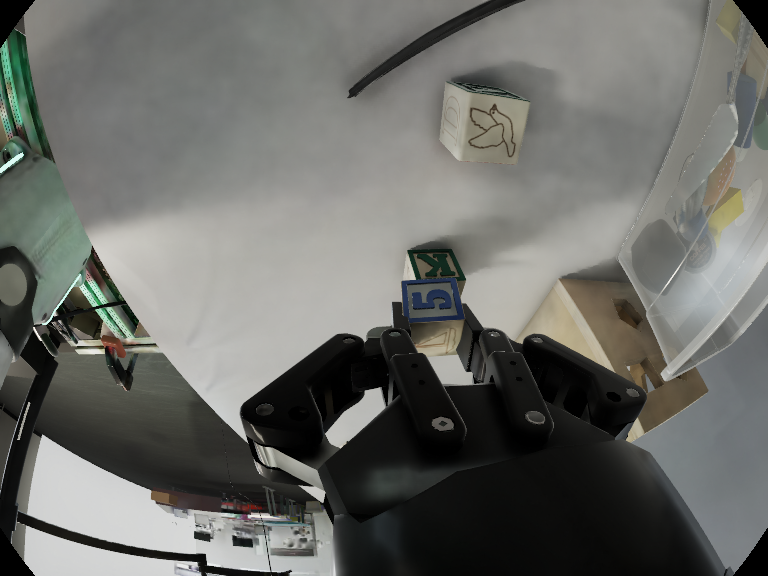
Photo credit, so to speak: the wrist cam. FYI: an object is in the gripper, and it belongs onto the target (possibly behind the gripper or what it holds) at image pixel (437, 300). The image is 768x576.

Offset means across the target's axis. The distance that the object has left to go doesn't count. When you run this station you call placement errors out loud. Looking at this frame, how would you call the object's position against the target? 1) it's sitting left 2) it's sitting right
1

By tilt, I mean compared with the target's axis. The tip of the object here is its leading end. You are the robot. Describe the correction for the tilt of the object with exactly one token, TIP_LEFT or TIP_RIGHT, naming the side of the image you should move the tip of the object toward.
TIP_LEFT

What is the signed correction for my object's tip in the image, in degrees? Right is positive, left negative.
-7.4°

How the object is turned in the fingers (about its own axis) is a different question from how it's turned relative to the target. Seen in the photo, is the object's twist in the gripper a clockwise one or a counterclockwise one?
It's a counterclockwise twist.

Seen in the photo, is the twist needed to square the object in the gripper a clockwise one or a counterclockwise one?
It's a clockwise twist.

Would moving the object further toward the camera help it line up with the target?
No

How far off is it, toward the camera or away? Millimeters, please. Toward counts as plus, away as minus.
+7.5 mm

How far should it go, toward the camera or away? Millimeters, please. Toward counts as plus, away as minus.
-7.5 mm

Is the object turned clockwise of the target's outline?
No.

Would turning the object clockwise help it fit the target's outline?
Yes.
